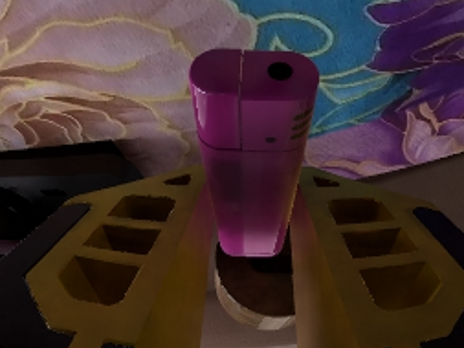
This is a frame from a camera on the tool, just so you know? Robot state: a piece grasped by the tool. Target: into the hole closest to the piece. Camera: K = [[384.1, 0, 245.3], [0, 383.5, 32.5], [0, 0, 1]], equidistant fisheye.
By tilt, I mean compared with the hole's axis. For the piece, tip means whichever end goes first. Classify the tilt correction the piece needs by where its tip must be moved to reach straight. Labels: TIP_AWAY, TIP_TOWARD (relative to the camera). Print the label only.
TIP_TOWARD
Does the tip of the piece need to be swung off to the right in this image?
No.
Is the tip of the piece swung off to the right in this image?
Yes.
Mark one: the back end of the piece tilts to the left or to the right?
left
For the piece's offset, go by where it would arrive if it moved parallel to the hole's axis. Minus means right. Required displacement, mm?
-10.0 mm
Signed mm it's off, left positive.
10.0 mm
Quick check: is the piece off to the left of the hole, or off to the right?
It's off to the left.
